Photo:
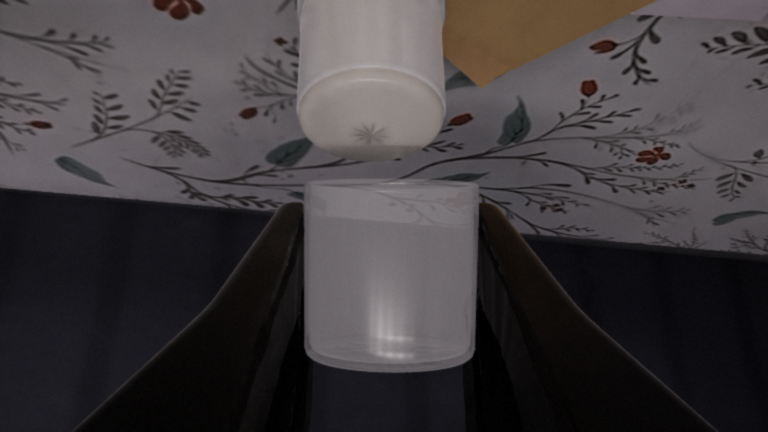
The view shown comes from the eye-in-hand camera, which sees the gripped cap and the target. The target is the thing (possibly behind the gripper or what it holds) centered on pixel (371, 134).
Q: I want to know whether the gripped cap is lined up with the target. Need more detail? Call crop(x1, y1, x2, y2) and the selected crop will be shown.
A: crop(250, 62, 620, 432)
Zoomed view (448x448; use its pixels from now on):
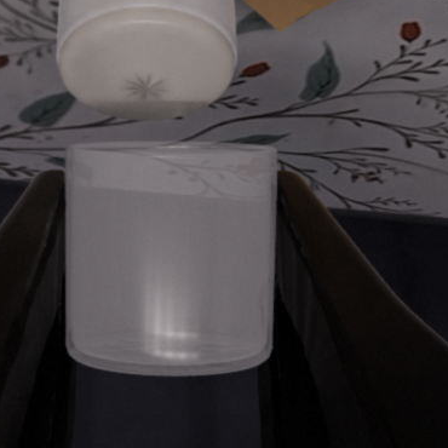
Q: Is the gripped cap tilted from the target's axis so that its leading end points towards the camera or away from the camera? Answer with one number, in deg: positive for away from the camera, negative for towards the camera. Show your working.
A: If it were straight, the gripped cap would be seen about 60° from end-on
It's seen about 87° from end-on
Its tail end leans 87 - 60 = 27° away from the camera, so its leading end points towards the camera
Final answer: -27
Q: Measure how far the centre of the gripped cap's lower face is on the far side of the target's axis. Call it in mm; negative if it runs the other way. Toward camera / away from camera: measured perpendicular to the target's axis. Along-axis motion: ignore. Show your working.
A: Leading end at [171, 148], target at [147, 88]
Gap along the axis ≈ 8.6 mm
Pushed straight on, it lands at [170, 89]
Its miss has a component of 1.6 px away from the camera
Scale that way ≈ 4.39 px/mm
Offset = 1.6 / 4.39 = 0.4 mm
Final answer: 0.4
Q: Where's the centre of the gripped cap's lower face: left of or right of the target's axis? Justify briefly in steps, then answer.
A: Leading end at [171, 148], target at [147, 88]
Gap along the axis ≈ 8.6 mm
Pushed straight on, it lands at [170, 89]
Its miss has a component of 23.2 px right
Scale that way ≈ 7.83 px/mm
Offset = 23.2 / 7.83 = 3.0 mm
Final answer: right
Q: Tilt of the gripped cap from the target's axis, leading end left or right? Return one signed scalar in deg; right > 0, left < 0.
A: 1
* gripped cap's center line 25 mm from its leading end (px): [168, 351]
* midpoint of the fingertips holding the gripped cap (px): [168, 216]
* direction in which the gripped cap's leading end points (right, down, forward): [0.01, -1.00, 0.01]
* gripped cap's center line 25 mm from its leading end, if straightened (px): [174, 347]
